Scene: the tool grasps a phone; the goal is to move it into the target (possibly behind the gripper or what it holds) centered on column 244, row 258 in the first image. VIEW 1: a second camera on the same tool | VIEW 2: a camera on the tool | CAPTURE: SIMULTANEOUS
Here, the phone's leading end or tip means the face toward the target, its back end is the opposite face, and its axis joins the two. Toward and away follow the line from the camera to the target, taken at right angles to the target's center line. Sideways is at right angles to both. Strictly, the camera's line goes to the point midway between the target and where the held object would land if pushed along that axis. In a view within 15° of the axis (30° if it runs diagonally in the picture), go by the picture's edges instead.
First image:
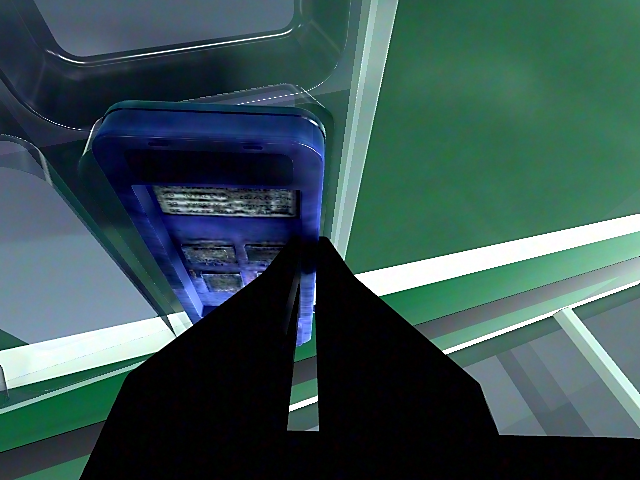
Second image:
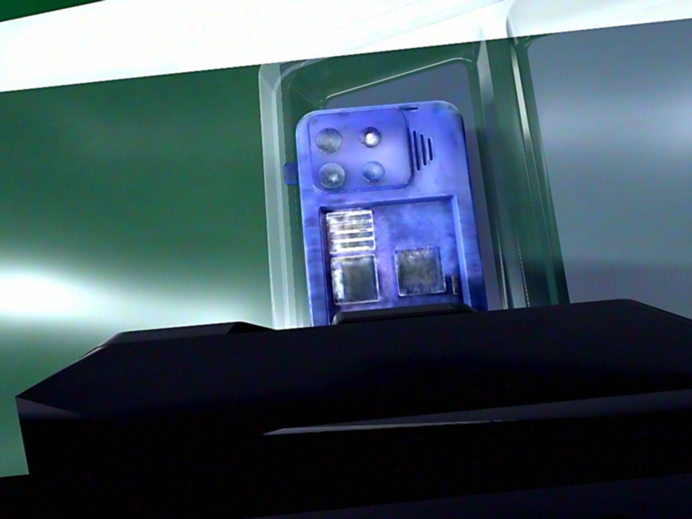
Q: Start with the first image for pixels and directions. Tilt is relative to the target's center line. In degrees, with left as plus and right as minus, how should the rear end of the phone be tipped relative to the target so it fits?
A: -21°

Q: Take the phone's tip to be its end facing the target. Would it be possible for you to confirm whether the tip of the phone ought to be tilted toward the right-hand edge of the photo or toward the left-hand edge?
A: It ought to be tilted toward the left-hand edge.

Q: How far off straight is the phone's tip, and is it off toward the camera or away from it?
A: 3°, away from the camera

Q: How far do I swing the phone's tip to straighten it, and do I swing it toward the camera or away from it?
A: 3°, toward the camera

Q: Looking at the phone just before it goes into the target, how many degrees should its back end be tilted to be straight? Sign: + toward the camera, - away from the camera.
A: -3°

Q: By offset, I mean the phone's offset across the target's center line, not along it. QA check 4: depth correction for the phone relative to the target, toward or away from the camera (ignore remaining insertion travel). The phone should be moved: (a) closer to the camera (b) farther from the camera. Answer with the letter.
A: b

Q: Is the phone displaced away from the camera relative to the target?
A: No

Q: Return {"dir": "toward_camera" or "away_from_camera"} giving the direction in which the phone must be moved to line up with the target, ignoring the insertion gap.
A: {"dir": "away_from_camera"}
